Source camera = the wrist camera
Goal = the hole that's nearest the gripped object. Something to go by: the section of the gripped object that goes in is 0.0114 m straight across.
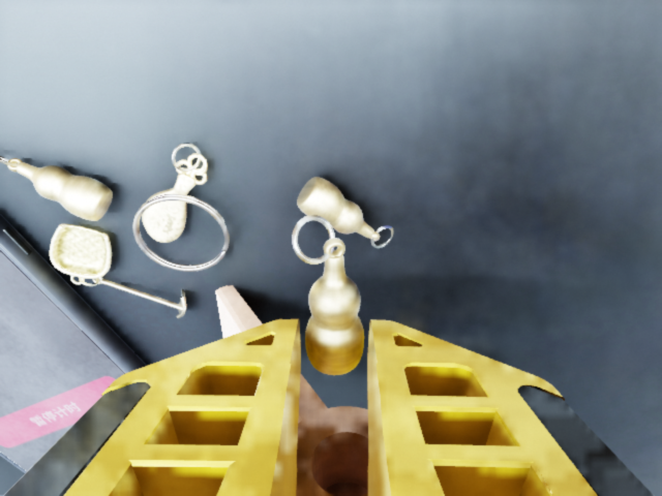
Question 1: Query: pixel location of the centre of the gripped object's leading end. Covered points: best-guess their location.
(334, 358)
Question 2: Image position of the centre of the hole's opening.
(347, 462)
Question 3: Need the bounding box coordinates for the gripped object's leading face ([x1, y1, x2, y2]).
[308, 341, 361, 378]
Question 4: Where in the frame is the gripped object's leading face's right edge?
(361, 359)
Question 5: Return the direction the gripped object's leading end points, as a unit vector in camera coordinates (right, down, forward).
[0.01, 0.87, 0.50]
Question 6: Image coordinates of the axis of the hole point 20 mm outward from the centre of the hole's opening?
(348, 397)
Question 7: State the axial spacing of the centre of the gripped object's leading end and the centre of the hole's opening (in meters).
0.0223
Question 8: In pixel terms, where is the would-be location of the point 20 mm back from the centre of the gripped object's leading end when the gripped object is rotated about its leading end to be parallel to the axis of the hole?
(334, 276)
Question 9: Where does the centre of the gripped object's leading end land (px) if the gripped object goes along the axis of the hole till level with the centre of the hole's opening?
(335, 431)
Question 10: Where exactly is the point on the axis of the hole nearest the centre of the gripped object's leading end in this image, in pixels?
(348, 388)
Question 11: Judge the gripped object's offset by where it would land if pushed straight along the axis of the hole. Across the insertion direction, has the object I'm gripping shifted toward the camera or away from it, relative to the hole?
It has shifted away from the camera.
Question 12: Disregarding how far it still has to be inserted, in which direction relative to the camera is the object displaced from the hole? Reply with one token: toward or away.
away
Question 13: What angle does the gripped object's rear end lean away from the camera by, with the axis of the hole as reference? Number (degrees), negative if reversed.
1
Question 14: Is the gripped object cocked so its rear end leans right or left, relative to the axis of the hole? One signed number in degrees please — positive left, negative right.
0
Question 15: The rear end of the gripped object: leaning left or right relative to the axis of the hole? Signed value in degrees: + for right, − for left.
0
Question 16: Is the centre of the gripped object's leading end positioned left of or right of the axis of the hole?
left
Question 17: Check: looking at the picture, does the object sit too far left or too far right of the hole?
Too far left
